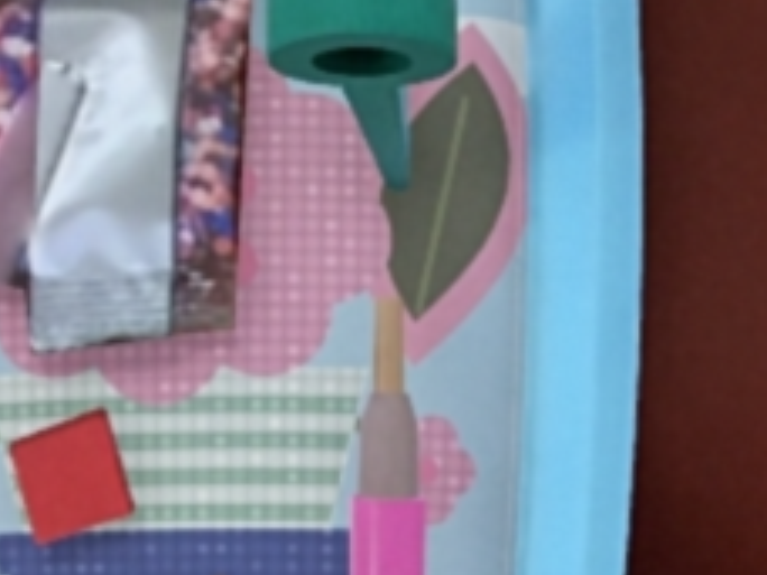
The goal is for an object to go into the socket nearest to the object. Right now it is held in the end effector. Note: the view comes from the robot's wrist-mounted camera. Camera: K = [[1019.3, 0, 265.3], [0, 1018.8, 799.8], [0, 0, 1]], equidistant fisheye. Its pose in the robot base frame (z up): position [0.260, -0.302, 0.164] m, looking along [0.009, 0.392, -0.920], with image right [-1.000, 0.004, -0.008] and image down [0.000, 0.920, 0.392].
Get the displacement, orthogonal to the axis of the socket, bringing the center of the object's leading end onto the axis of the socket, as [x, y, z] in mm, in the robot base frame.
[2.5, 0.0, 2.3]

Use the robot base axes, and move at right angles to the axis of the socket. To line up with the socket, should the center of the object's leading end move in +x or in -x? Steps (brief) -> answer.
Move right ≈ -2.3 mm, along [-1.00, 0.00, 0.10]
Move away from the camera ≈ -2.5 mm, along [-0.10, 0.00, -1.00]
x: -2.3 × -1.0 + -2.5 × -0.1 = 2.6 mm
Answer: +x

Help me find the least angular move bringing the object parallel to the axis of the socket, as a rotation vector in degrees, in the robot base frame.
[-1, 0, -1]

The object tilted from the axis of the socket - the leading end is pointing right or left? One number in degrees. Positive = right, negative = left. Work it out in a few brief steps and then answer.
Leading end at [388, 298]
20 mm back along its center line: [388, 507]
If it were straight, that would be at [385, 506]
The difference has a component of 2.8 px right
At about 10.53 px/mm, that's 2.8 / 10.53 = 0.3 mm
Its tail end leans asin(0.3 / 20) = 1° that way, so its leading end points left
Answer: -1
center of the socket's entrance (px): [362, 62]
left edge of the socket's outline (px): [310, 62]
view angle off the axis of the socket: 72°
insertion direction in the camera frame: [0.00, -0.92, -0.39]
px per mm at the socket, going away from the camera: 3.2
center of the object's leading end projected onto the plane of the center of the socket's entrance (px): [387, 70]
